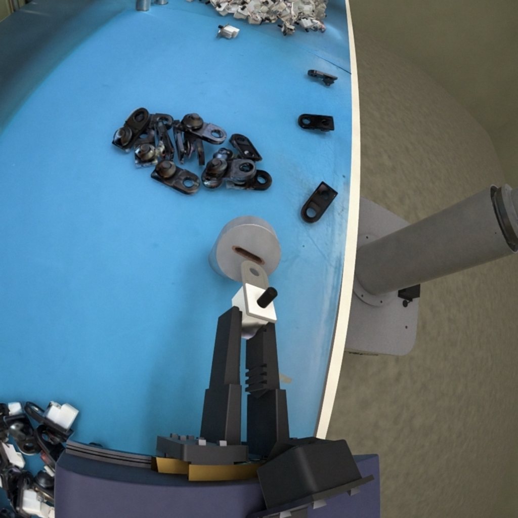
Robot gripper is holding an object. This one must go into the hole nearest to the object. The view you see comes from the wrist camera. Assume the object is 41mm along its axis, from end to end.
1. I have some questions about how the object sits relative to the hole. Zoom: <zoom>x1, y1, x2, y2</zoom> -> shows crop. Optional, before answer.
<zoom>190, 220, 320, 350</zoom>
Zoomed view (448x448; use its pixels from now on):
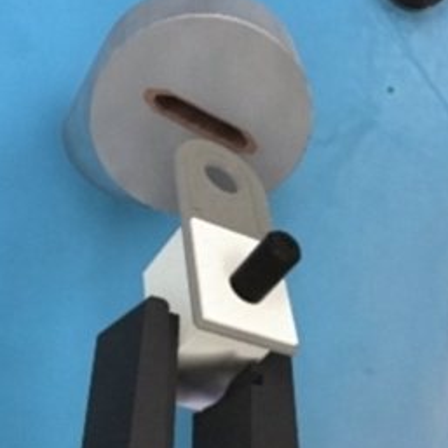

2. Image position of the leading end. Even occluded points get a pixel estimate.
[215, 145]

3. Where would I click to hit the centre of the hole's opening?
[201, 121]

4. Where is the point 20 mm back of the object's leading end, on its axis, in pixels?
[229, 231]

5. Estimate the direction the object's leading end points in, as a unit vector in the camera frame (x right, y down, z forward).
[-0.13, -0.64, 0.76]

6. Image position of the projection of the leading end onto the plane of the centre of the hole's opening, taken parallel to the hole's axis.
[212, 120]

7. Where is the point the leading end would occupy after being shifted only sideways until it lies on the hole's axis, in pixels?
[203, 147]

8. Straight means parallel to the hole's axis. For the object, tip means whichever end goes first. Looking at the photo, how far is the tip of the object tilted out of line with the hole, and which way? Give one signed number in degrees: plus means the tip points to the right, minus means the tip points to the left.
-2°

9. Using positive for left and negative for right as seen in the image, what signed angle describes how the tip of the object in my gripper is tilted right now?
2°

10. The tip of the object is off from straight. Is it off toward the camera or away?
toward

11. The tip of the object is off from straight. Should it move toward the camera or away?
away
